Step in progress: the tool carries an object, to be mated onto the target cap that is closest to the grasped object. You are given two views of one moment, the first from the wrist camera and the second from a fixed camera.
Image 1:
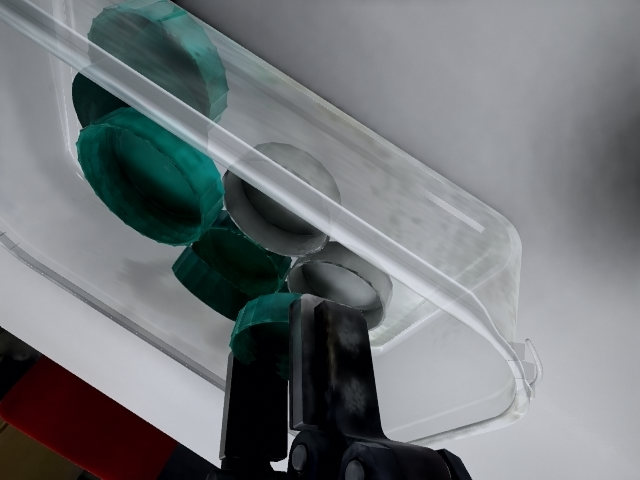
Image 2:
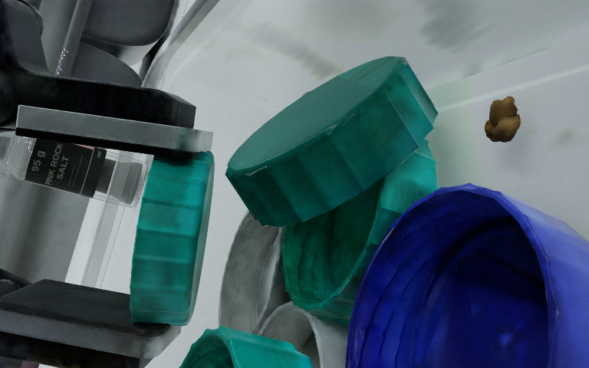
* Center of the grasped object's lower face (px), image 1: (293, 323)
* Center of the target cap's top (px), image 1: (334, 299)
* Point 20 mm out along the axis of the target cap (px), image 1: (313, 343)
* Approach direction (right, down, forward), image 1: [0.38, -0.65, 0.66]
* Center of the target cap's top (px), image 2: (246, 270)
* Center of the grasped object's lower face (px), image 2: (203, 237)
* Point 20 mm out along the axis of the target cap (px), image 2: (169, 252)
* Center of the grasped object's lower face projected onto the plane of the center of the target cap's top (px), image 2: (262, 252)
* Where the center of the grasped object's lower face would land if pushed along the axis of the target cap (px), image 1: (310, 293)
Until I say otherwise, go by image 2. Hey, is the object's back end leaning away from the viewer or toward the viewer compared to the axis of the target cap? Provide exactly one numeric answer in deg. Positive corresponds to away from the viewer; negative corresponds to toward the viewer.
+17
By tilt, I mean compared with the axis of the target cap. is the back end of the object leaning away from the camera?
yes
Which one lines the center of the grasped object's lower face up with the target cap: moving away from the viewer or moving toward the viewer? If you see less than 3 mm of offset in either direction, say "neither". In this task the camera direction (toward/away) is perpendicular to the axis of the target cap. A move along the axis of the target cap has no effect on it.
Away
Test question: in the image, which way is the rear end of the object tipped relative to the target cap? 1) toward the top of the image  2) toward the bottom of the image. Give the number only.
2
